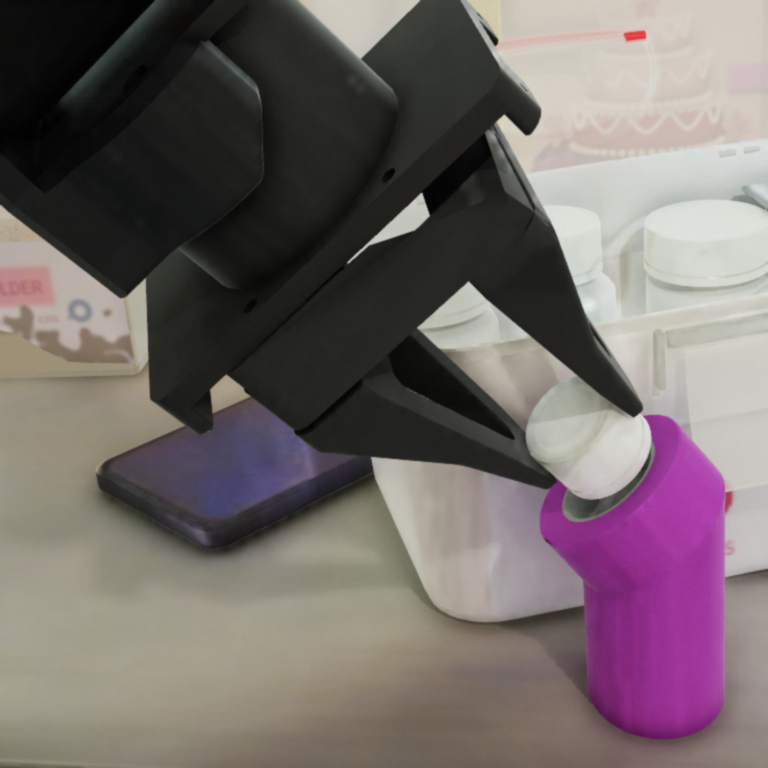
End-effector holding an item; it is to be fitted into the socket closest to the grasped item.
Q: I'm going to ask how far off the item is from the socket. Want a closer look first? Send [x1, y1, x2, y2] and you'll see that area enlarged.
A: [520, 380, 750, 610]
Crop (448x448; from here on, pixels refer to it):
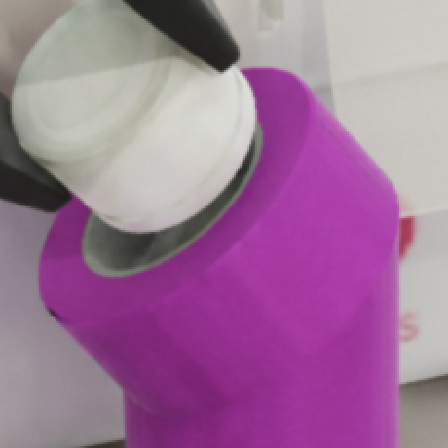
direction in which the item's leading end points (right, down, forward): [0.63, 0.51, 0.58]
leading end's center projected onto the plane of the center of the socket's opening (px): [199, 176]
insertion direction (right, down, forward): [0.65, 0.68, 0.33]
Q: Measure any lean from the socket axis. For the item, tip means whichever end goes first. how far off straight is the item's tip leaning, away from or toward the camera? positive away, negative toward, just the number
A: +17°
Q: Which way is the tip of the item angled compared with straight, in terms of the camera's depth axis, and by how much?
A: Away from the camera, 17°
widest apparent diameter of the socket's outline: 207 px
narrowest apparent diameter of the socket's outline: 95 px
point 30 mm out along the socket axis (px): [28, 36]
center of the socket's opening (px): [170, 191]
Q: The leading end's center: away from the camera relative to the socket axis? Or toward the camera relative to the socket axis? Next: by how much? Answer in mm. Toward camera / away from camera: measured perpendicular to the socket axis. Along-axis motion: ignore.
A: toward, 2.2 mm
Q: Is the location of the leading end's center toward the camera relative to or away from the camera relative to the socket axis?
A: toward
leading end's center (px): [168, 143]
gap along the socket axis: 6.5 mm
